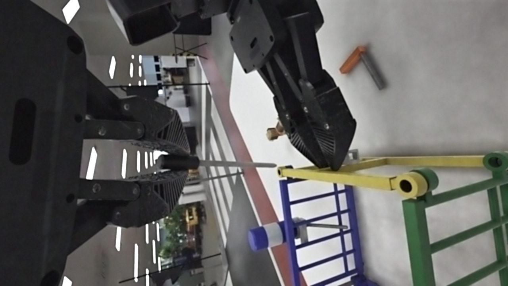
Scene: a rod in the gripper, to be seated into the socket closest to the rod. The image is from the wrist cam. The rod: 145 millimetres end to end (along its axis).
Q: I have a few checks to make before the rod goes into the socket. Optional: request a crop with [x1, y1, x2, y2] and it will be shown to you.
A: [200, 120, 300, 220]
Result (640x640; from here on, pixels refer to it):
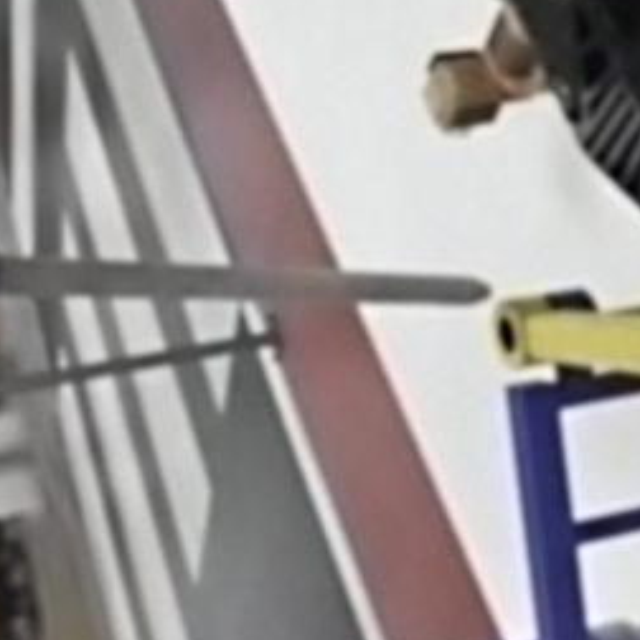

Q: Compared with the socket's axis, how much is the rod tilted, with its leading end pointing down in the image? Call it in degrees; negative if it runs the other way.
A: +7

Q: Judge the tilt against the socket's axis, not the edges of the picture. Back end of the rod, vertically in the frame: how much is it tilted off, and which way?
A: 7°, up

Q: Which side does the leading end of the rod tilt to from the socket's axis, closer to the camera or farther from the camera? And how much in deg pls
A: Farther, 25°

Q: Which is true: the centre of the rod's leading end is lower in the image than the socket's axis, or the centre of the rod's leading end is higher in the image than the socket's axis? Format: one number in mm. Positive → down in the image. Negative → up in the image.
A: -9.0

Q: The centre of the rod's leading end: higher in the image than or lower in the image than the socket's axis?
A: Higher
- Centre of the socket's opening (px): (506, 335)
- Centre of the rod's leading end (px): (486, 291)
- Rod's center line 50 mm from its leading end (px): (294, 285)
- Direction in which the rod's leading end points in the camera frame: [0.73, 0.09, 0.68]
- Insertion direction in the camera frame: [0.93, -0.11, 0.34]
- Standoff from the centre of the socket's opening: 3.2 mm
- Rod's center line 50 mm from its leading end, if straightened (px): (241, 331)
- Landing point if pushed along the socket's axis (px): (500, 289)
